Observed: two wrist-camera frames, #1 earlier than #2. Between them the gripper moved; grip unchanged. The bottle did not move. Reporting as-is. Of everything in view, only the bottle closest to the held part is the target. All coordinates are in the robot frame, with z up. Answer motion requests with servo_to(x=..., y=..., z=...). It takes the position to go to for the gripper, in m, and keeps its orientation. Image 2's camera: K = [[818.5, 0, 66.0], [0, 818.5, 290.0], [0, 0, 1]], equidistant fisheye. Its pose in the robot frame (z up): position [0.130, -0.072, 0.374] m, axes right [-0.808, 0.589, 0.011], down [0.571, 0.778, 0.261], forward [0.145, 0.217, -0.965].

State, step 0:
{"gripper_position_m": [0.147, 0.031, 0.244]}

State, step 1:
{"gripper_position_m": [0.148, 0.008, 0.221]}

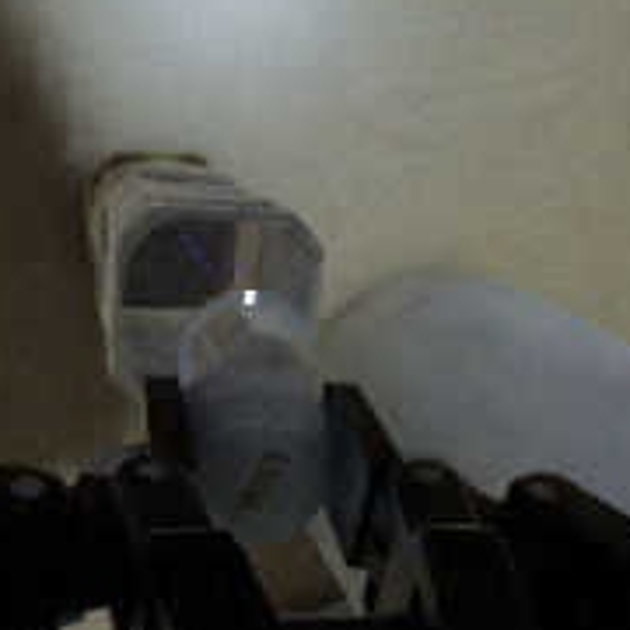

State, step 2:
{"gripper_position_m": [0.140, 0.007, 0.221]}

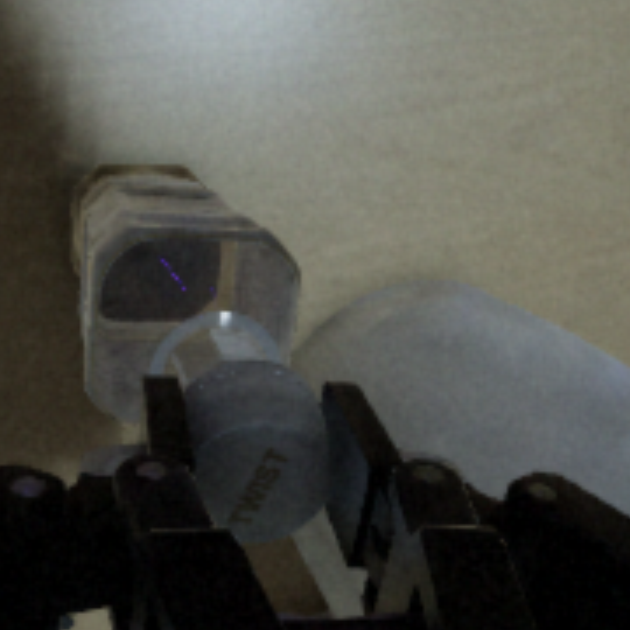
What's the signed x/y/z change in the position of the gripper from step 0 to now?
[-0.007, -0.024, -0.023]
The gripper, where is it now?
[0.140, 0.007, 0.221]
